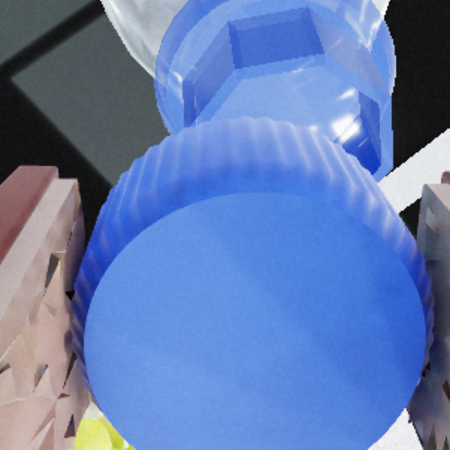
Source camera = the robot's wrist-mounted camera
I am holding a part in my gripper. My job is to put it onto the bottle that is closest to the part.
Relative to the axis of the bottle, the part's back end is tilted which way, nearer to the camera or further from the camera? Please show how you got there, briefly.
Leading end at (244, 265)
10 mm back along its center line: (250, 315)
If it were straight, that would be at (254, 341)
The difference has a component of 22.8 px nearer to the camera
At about 7.88 px/mm, that's 22.8 / 7.88 = 2.9 mm
Its back end leans asin(2.9 / 10) = 17° that way, so its leading end points further from the camera
Answer: Nearer
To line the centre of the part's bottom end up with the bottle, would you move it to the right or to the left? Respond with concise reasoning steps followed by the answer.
Leading end at (244, 265), bottle at (291, 151)
Gap along the axis ≈ 16.7 mm
Pushed straight on, it lands at (232, 168)
Its miss has a component of 61.3 px to the left
Scale that way ≈ 8.63 px/mm
Offset = 61.3 / 8.63 = 7.1 mm
Answer: Right
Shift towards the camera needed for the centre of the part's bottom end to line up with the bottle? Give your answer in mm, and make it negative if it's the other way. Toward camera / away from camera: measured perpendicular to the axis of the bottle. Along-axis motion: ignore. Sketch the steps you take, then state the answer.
Leading end at (244, 265), bottle at (291, 151)
Gap along the axis ≈ 16.7 mm
Pushed straight on, it lands at (232, 168)
Its miss has a component of 6.8 px further from the camera
Scale that way ≈ 7.07 px/mm
Offset = 6.8 / 7.07 = 1.0 mm
Answer: +1.0
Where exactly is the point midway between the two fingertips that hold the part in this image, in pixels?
(246, 289)
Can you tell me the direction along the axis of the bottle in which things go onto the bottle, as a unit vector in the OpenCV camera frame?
[-0.05, -0.61, 0.79]
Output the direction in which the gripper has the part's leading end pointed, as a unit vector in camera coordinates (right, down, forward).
[-0.01, -0.35, 0.94]
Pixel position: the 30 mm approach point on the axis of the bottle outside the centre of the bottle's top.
(339, 349)
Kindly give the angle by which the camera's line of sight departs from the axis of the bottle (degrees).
35
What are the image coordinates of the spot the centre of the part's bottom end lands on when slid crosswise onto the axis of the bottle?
(314, 245)
